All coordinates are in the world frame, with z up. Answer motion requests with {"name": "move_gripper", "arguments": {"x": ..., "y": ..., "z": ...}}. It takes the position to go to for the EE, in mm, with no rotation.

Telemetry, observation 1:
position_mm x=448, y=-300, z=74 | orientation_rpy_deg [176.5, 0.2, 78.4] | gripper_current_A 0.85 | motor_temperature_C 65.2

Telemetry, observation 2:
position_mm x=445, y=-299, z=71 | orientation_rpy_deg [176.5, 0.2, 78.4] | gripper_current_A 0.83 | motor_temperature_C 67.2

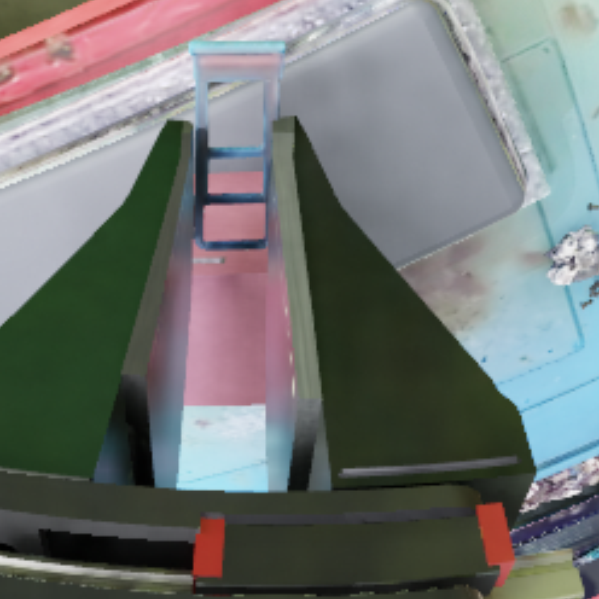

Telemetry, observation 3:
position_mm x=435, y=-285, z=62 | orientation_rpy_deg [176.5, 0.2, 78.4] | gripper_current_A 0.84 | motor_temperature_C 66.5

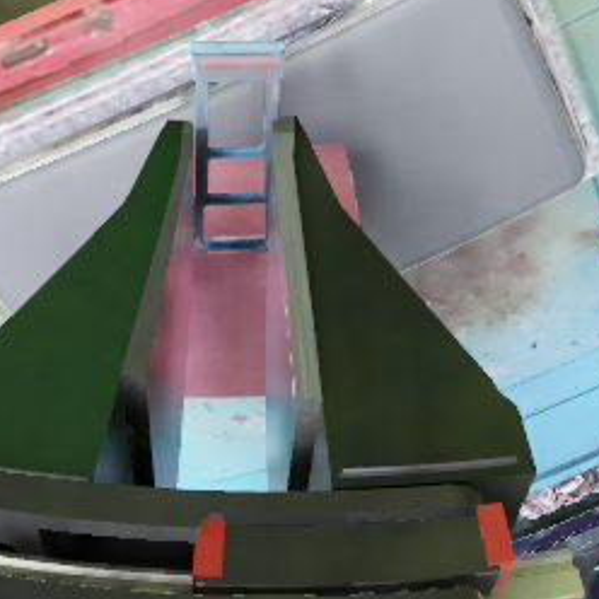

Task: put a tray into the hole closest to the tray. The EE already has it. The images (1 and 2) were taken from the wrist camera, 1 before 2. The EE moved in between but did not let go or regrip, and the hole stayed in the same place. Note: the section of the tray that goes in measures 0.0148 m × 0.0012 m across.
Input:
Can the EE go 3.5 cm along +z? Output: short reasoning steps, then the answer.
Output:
Now at x=435, y=-285, z=62
Move by x=0, y=0, z=35
x: 435 + 0 = 435
y: -285 + 0 = -285
z: 62 + 35 = 97
=> {"name": "move_gripper", "arguments": {"x": 435, "y": -285, "z": 97}}
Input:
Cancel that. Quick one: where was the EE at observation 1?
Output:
x=448, y=-300, z=74
